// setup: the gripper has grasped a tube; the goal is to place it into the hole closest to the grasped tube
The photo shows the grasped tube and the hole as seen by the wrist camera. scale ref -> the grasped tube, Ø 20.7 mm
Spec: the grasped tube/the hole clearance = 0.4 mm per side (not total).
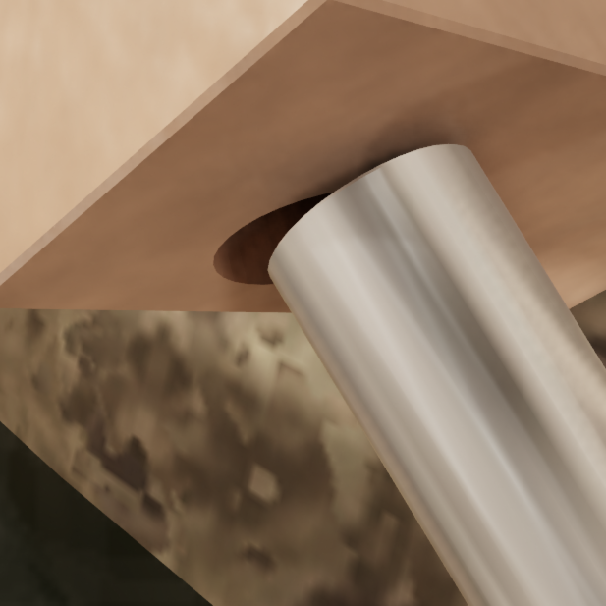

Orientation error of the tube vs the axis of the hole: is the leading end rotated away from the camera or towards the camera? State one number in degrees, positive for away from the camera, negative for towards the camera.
-3
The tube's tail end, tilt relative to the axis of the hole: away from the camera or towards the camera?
Away
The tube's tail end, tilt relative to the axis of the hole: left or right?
Right
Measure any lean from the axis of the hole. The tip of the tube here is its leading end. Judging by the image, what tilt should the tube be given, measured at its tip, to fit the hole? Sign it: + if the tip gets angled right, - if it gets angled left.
14°
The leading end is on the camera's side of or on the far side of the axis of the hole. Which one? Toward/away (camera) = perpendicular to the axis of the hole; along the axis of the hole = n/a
Camera's side
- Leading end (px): [370, 212]
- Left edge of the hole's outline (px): [215, 270]
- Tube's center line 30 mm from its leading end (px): [560, 523]
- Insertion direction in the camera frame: [-0.28, -0.85, 0.44]
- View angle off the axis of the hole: 69°
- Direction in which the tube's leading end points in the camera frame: [-0.50, -0.78, 0.37]
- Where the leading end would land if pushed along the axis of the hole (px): [360, 178]
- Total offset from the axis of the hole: 12.8 mm
